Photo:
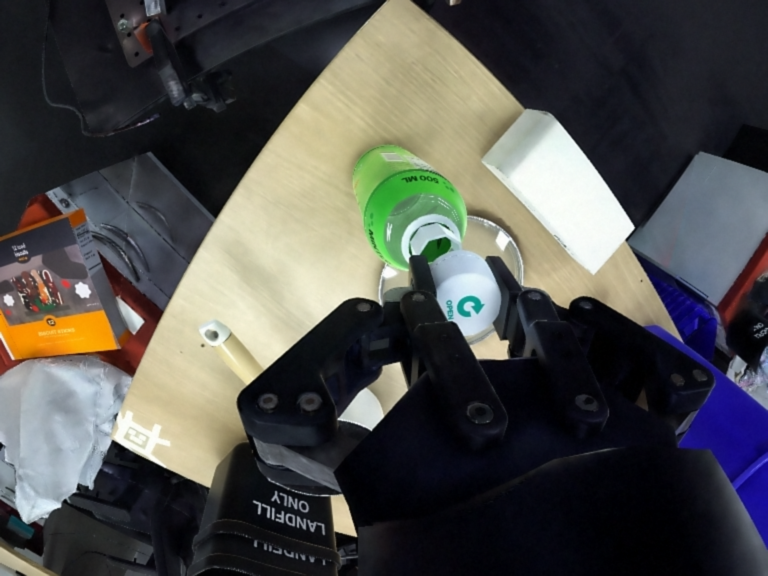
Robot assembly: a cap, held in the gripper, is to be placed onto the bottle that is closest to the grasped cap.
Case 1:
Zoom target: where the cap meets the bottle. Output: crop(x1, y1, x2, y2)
crop(380, 200, 510, 330)
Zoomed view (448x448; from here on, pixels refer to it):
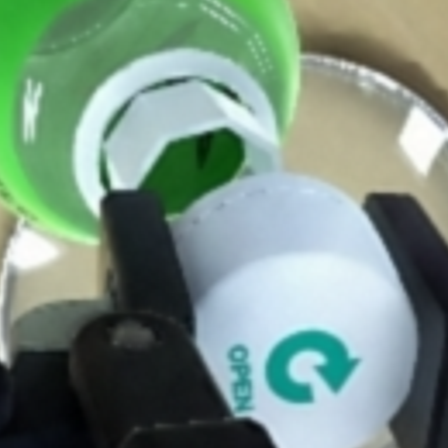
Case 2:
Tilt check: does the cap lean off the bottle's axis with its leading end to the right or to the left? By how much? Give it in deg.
Right, 7.1°
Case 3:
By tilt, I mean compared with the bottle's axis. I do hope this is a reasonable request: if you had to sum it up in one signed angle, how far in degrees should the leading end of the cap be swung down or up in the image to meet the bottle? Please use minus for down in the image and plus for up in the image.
-2.7°
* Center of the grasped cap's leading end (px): (267, 279)
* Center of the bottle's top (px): (209, 198)
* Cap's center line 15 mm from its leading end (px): (289, 342)
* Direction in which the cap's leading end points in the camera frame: [0.00, -0.50, 0.86]
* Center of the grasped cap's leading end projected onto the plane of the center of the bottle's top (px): (215, 200)
